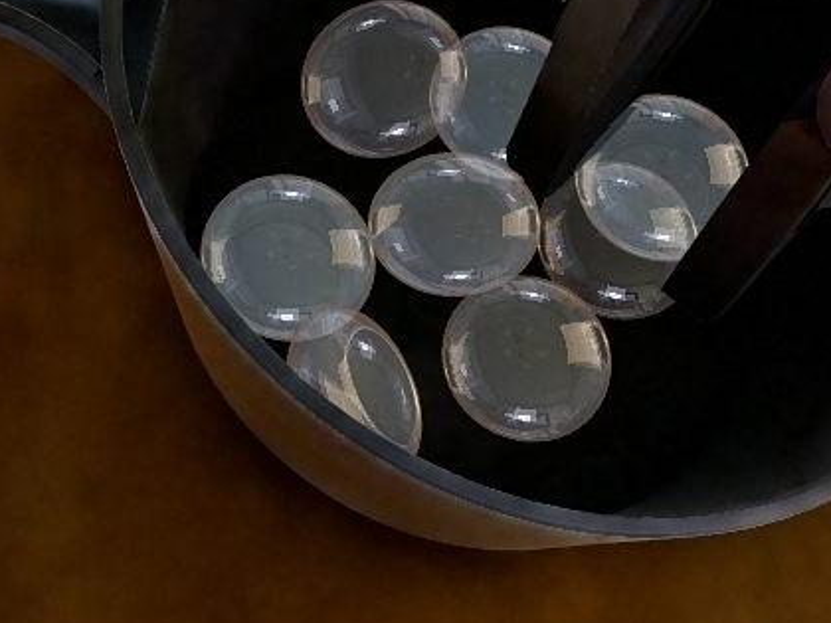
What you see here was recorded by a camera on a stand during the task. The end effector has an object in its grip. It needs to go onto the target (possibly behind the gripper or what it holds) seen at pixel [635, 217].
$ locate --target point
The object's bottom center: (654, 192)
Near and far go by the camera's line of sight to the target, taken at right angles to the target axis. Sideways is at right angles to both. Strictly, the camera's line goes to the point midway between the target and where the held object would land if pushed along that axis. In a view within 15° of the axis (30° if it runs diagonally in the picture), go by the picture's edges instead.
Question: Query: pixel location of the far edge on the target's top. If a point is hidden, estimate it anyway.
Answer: (662, 184)
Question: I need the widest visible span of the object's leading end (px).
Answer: 165 px
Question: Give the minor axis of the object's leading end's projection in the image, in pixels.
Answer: 142 px
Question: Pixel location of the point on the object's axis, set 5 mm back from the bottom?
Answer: (667, 170)
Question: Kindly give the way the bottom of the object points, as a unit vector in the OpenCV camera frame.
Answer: [-0.14, 0.32, 0.94]
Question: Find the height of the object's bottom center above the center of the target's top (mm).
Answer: 5.4 mm
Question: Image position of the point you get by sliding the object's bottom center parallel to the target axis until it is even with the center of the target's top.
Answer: (636, 214)
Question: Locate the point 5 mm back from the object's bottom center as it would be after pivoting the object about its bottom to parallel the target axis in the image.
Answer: (671, 170)
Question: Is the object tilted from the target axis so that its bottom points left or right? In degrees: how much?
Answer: Right, 4°
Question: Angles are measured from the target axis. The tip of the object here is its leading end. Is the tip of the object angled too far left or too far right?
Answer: Too far right
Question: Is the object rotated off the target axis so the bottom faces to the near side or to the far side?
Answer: Far side
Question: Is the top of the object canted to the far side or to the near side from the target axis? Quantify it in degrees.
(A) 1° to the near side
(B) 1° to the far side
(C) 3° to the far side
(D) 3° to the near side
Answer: D
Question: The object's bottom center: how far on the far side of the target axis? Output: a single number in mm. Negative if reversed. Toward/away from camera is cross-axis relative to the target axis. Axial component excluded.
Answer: 0.5
